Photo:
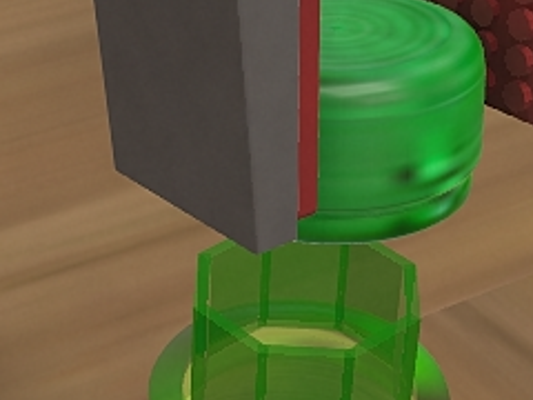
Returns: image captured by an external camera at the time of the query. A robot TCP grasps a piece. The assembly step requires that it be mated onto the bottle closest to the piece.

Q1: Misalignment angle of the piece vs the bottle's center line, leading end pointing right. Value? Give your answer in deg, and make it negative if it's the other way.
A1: 4
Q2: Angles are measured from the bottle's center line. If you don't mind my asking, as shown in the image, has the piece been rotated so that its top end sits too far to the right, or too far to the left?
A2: Its top end sits 4° too far to the left.
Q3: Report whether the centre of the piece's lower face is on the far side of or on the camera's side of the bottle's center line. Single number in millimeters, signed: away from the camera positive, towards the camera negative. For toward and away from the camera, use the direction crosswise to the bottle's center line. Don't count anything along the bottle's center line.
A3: 8.5
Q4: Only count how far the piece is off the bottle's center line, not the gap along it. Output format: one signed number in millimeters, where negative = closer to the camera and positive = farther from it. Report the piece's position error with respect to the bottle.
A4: 8.5
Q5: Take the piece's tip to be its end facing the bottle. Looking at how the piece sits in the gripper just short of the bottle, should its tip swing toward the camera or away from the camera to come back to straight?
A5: Its tip should swing 7° away from the camera.
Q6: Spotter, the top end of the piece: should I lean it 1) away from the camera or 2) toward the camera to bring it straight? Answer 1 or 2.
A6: 2
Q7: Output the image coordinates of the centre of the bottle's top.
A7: [307, 285]
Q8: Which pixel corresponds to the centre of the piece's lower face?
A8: [335, 182]
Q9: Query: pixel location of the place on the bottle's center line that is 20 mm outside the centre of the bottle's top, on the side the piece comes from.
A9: [319, 117]
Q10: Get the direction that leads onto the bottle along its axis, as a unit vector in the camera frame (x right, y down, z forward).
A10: [-0.04, 0.84, 0.54]
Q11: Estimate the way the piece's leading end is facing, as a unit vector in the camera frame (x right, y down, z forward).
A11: [0.02, 0.90, 0.43]
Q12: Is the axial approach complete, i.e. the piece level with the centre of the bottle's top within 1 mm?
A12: No
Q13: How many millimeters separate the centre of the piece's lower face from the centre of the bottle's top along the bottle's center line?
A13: 7.3 mm
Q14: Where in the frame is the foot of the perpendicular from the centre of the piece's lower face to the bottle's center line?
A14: [311, 226]
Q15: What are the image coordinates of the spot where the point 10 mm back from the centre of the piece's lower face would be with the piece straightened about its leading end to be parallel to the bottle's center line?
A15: [342, 99]
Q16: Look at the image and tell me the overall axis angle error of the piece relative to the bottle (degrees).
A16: 8
